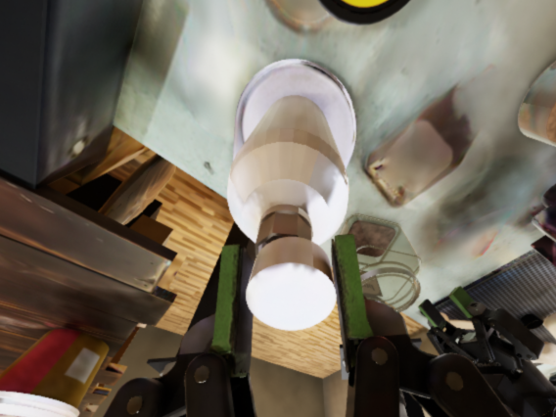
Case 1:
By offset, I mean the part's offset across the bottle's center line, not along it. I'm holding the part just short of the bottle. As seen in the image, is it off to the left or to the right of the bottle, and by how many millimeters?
To the right, 4.7 mm
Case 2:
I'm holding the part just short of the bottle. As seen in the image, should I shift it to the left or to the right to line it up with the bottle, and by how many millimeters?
To the left, 4.7 mm
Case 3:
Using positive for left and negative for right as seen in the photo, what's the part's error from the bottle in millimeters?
-4.7 mm
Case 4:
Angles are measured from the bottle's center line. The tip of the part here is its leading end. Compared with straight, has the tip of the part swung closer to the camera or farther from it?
farther
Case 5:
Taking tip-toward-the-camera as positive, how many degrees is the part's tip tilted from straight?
-8 degrees
